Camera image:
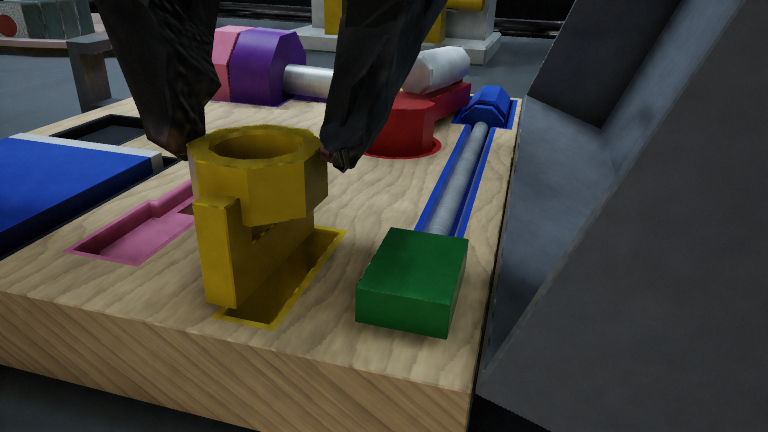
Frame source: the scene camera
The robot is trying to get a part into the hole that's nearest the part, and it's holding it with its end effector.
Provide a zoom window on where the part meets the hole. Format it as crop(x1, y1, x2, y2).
crop(100, 80, 420, 400)
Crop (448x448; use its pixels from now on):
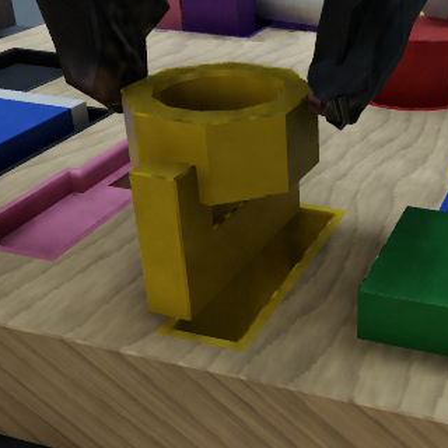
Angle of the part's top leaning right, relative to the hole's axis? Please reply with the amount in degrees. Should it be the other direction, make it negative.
0
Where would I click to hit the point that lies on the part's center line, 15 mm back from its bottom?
[226, 170]
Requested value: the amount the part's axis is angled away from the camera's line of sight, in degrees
59
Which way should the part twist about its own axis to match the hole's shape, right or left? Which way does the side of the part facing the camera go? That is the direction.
right
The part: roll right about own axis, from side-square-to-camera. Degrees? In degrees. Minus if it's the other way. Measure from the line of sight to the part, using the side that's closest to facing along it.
-32
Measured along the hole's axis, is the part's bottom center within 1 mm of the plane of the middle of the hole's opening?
yes
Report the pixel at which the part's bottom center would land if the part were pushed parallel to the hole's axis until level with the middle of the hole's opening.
[233, 258]
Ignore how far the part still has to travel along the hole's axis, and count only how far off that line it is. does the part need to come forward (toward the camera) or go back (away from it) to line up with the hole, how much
forward, 2.1 mm
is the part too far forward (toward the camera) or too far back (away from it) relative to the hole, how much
too far back, 2.1 mm
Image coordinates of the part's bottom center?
[233, 255]
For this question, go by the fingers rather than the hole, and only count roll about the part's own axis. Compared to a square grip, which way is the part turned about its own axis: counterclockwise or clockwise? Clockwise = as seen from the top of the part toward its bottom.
clockwise
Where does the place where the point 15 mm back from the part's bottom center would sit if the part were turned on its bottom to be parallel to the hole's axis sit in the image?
[227, 170]
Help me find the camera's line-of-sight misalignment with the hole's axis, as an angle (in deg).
58
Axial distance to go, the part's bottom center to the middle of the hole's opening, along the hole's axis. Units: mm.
0.7 mm
